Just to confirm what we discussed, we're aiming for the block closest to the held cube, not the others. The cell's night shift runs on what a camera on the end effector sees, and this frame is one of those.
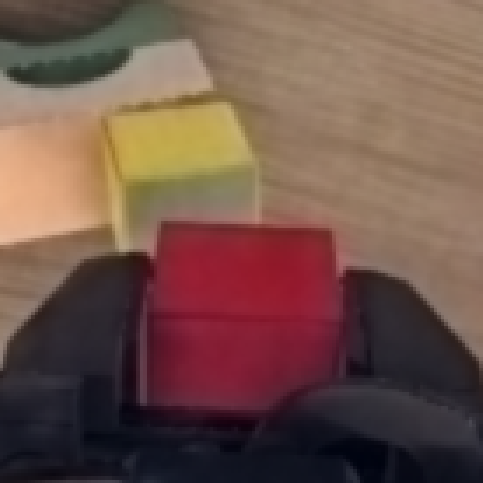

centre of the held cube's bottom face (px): (242, 291)
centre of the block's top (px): (193, 234)
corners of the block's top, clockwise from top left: (117, 181), (261, 162), (262, 282), (130, 301)
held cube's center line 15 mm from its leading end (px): (242, 338)
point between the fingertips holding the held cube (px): (242, 322)
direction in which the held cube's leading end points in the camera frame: [0.01, -0.57, 0.82]
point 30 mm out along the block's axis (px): (222, 318)
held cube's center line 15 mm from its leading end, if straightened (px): (261, 341)
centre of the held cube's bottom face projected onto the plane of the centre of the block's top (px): (206, 194)

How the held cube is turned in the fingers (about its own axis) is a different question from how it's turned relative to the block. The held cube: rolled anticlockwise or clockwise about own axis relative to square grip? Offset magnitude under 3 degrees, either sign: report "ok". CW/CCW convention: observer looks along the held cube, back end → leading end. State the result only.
ok

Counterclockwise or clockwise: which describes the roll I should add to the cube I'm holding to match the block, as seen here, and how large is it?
Counterclockwise, 4.6°.

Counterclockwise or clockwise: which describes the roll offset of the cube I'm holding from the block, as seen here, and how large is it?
Clockwise, 4.6°.

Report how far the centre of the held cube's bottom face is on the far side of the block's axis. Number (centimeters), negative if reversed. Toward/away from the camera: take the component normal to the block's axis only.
-0.8

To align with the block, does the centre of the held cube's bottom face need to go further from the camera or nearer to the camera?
further

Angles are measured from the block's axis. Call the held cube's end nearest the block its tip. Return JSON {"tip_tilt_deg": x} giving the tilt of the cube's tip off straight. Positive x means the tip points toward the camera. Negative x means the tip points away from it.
{"tip_tilt_deg": -6.9}

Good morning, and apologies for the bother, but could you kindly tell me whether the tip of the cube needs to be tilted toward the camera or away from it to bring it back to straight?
Toward

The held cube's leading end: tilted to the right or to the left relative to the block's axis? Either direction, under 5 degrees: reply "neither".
right
